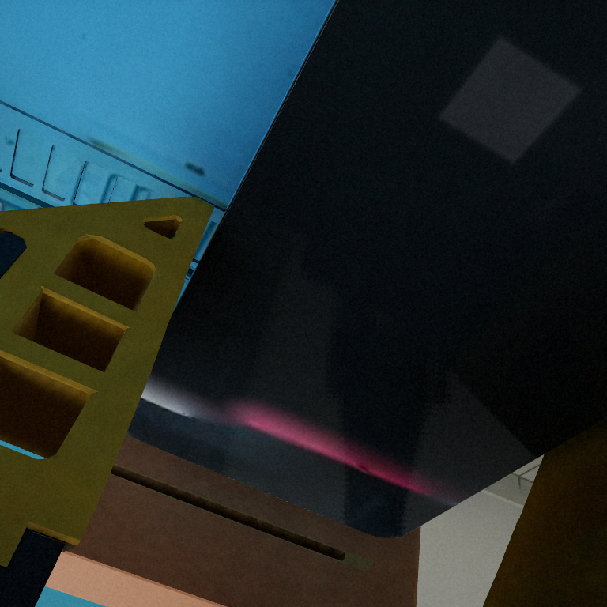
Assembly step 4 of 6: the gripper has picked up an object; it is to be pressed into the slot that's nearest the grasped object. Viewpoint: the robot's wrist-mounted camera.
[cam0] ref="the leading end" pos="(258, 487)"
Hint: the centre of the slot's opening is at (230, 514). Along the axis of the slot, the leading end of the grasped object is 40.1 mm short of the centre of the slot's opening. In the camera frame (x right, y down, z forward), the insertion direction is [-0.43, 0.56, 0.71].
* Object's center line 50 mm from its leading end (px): (352, 396)
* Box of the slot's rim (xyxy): [108, 465, 344, 558]
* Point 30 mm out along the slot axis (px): (268, 479)
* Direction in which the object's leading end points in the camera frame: [-0.43, 0.57, 0.70]
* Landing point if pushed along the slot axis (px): (208, 533)
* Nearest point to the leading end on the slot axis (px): (283, 466)
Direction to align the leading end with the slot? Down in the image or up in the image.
Up
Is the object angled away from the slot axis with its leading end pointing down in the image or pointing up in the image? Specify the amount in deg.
Down, 1°
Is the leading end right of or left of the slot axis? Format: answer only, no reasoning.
Left
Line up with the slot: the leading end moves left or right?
Right
